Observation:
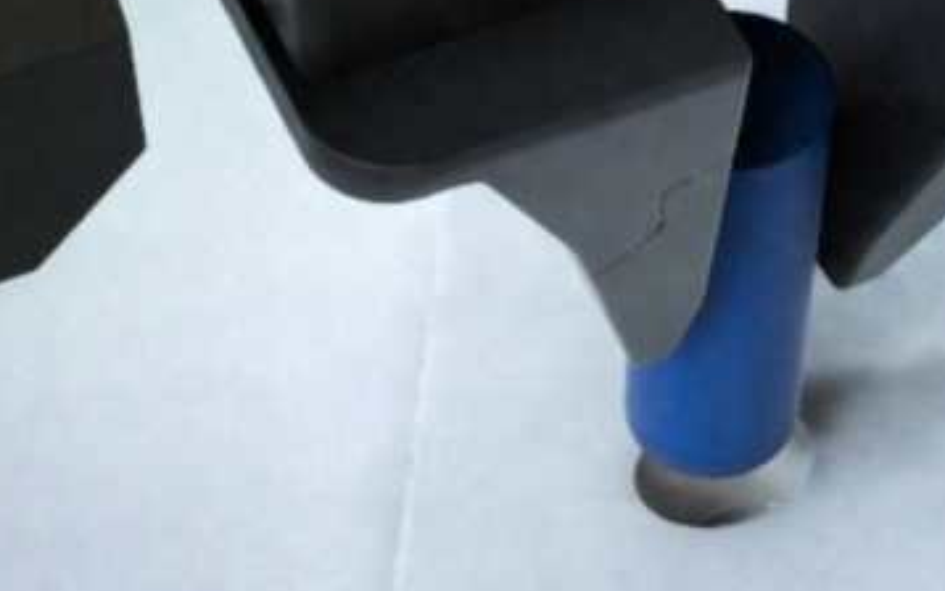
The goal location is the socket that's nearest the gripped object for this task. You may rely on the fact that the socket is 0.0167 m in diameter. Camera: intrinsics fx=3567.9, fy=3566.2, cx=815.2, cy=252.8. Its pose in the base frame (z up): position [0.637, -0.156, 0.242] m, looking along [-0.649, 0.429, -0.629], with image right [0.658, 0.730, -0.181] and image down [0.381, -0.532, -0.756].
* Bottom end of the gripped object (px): (710, 406)
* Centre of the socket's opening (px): (723, 461)
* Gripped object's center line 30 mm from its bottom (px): (724, 222)
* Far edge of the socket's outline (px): (708, 404)
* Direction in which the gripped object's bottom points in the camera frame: [-0.06, 0.56, 0.83]
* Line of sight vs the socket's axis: 48°
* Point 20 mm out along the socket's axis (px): (679, 301)
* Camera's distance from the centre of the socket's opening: 33.3 cm
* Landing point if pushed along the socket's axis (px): (726, 462)

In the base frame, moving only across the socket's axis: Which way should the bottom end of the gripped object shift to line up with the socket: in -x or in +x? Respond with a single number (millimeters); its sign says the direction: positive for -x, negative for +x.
0

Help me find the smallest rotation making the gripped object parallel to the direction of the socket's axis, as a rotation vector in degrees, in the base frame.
[-1, -22, 0]

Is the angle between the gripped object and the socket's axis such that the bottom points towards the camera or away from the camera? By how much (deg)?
Away, 19°

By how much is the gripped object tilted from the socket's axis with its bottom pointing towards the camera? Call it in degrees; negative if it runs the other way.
-19

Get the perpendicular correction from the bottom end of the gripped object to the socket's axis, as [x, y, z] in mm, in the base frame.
[-0.3, -0.1, 0.0]

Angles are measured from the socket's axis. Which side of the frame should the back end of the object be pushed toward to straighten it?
Left

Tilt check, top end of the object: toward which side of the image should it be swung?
Left
